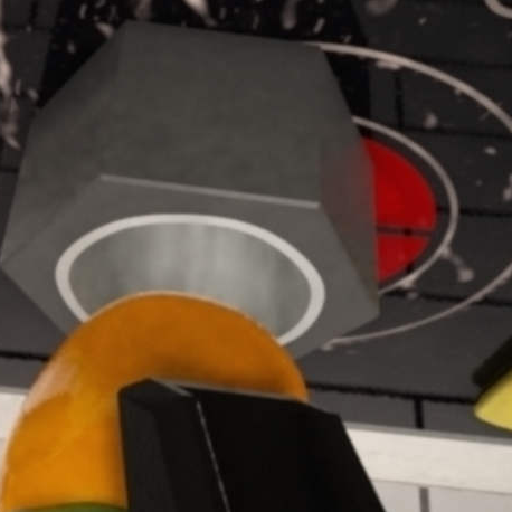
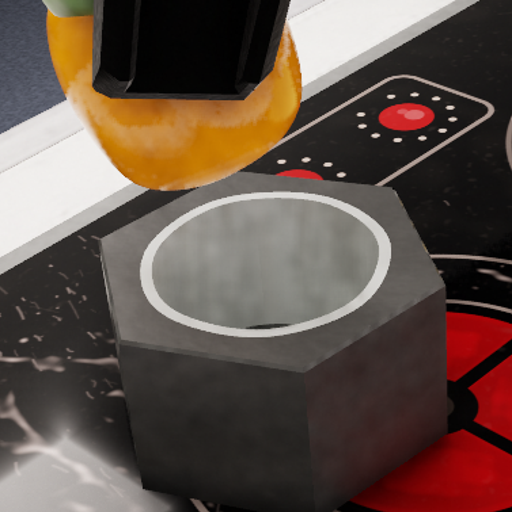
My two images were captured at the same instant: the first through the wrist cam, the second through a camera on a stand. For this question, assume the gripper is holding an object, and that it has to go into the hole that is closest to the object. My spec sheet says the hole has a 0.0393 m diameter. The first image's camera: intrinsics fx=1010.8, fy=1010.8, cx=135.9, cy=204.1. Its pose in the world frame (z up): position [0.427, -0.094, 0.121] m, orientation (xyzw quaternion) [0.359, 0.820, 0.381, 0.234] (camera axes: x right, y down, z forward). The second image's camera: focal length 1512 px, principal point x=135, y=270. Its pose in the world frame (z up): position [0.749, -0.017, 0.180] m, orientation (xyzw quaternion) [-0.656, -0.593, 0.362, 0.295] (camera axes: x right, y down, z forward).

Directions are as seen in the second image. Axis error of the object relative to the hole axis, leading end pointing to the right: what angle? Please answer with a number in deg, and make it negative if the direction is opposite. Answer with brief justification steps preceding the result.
Leading end at x=215, y=143
10 mm back along its center line: x=193, y=94
If it were straight, that would be at x=209, y=91
The difference has a component of 16.5 px to the left
At about 6.02 px/mm, that's 16.5 / 6.02 = 2.7 mm
Its tail end leans asin(2.7 / 10) = 16° that way, so its leading end points to the right
Answer: 16

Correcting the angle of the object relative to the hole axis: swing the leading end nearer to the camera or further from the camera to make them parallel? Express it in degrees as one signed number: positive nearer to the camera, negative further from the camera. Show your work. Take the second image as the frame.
If it were straight, the object would be seen about 60° from end-on
It's seen about 62° from end-on
Its tail end leans 62 - 60 = 2° further from the camera, so its leading end points nearer to the camera
Answer: -2

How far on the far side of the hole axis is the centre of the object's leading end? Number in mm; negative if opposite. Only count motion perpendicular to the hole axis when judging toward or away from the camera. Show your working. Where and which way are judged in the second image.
The second image: leading end at x=215, y=143, hole at x=263, y=259
The first image: leading end at x=194, y=360, hole at x=188, y=293
Let g be the gap along the axis, d the offset away from the second image's camera, and s the offset to the right in the second image
s ≈ -6.1 mm
In the second image it looks 20.5 mm out along the axis: 0.82 g + 0.57 d + 0.01 s = 20.5
In the first image it looks 9.4 mm out along the axis: 0.85 g - 0.4 d + 0.35 s = 9.4
Solving: g = 18.2 mm, d = 9.9 mm
Answer: 9.9
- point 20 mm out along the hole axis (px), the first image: x=177, y=404
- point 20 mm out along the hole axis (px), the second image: x=254, y=159
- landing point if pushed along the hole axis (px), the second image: x=225, y=232
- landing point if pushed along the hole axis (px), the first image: x=203, y=255
